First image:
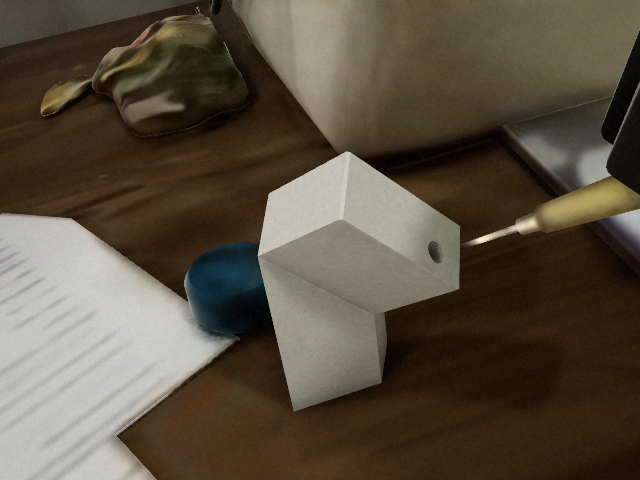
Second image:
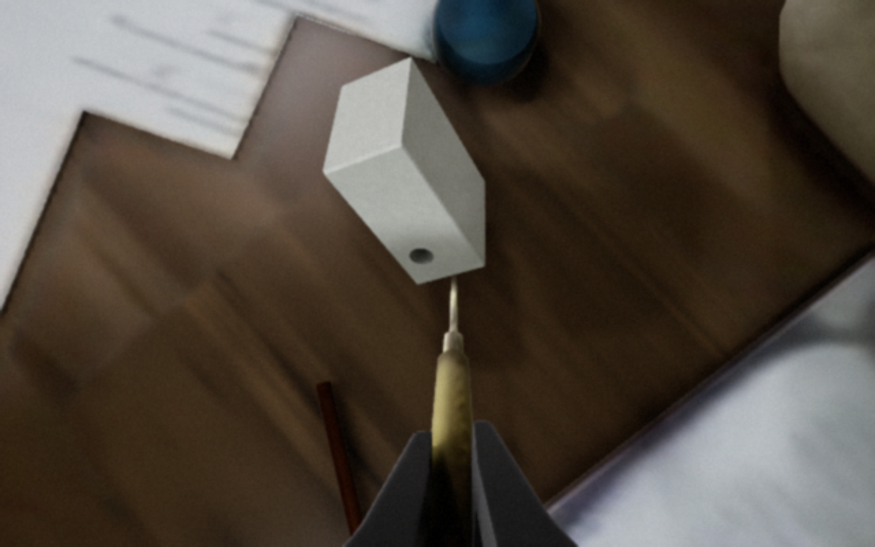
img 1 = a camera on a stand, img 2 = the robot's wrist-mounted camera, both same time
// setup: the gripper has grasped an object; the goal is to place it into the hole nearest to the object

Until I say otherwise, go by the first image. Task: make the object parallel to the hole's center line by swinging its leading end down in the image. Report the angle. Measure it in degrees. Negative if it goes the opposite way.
1

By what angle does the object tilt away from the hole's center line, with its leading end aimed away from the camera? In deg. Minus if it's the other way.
-2

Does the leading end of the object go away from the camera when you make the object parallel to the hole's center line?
yes

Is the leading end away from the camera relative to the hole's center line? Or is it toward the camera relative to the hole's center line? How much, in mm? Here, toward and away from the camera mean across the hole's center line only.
away, 9 mm

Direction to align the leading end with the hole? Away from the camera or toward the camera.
toward
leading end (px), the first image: [459, 247]
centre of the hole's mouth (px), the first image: [435, 252]
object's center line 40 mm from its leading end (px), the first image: [621, 192]
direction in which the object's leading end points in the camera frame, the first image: [-0.70, 0.29, 0.65]
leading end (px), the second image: [454, 273]
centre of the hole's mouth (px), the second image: [421, 256]
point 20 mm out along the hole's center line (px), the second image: [415, 331]
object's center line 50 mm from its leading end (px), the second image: [452, 493]
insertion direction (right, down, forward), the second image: [0.04, -0.79, 0.61]
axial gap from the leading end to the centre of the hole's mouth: 1 mm
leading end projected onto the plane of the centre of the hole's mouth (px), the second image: [454, 270]
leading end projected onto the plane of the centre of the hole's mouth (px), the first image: [456, 248]
